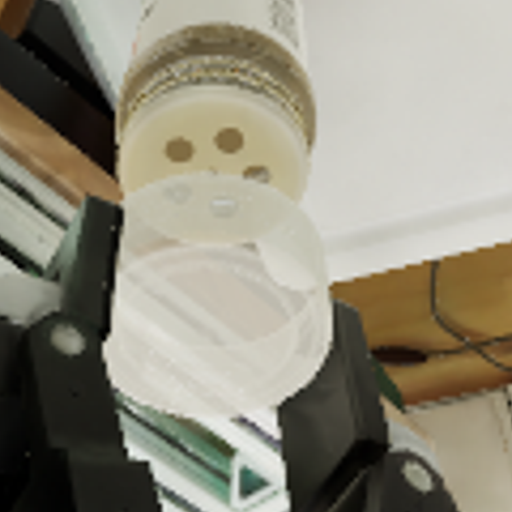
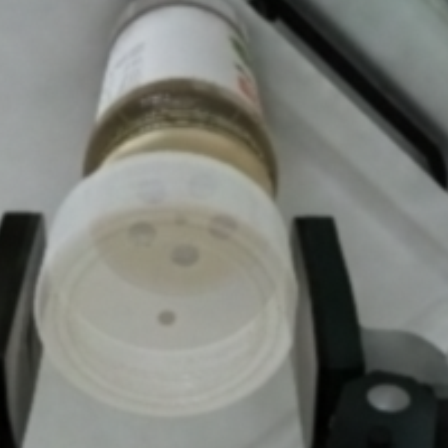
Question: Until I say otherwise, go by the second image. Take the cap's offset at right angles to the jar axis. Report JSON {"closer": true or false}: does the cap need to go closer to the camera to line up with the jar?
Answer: {"closer": false}
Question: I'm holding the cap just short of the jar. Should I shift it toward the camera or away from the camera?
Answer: I should shift it away from the camera.
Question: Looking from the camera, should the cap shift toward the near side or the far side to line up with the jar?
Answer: Far side
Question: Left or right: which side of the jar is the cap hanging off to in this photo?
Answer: left
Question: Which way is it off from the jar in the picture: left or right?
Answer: Left
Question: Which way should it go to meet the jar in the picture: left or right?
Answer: Right
